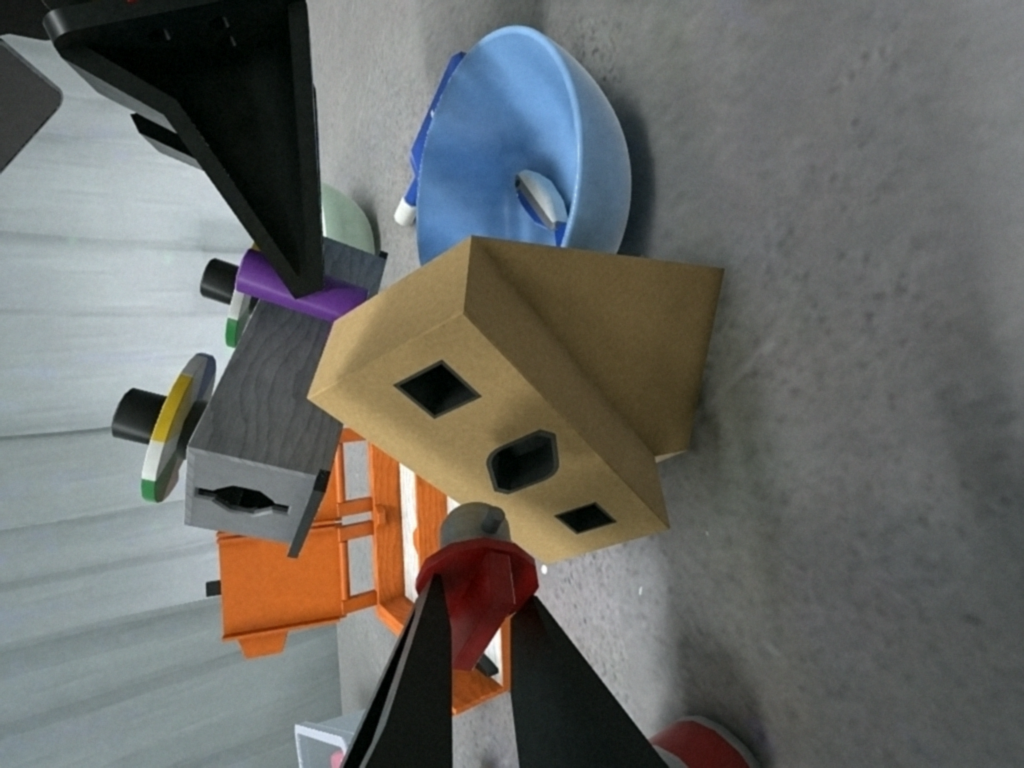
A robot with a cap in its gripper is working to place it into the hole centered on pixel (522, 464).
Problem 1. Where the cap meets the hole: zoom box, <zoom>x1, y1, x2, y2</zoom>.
<zoom>280, 310, 690, 720</zoom>
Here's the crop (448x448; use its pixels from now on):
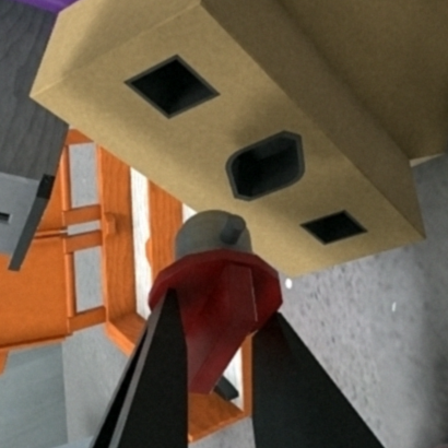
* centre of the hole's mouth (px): (265, 168)
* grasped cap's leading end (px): (212, 231)
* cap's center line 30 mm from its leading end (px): (220, 357)
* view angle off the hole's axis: 55 degrees
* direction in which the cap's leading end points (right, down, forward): [-0.11, -0.55, 0.83]
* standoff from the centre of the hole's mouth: 23 mm
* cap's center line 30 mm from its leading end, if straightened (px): (203, 375)
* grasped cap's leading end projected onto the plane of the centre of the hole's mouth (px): (216, 150)
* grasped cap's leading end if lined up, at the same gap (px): (266, 248)

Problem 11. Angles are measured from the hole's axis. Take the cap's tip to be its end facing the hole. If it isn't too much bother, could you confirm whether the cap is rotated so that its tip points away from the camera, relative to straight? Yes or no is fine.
Yes

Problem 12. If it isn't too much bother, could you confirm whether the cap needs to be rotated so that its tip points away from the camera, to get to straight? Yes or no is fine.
No

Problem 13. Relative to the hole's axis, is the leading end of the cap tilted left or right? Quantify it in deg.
left, 6 degrees

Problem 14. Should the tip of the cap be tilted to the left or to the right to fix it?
The tip should be tilted to the right.

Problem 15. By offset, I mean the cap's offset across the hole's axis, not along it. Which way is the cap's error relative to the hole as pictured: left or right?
Left

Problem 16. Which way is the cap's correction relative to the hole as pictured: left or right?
Right

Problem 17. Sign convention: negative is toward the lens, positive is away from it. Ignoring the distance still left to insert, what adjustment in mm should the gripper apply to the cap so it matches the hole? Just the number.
8

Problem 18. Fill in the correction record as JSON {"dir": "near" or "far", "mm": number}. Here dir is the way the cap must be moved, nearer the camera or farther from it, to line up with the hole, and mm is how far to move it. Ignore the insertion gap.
{"dir": "far", "mm": 8}
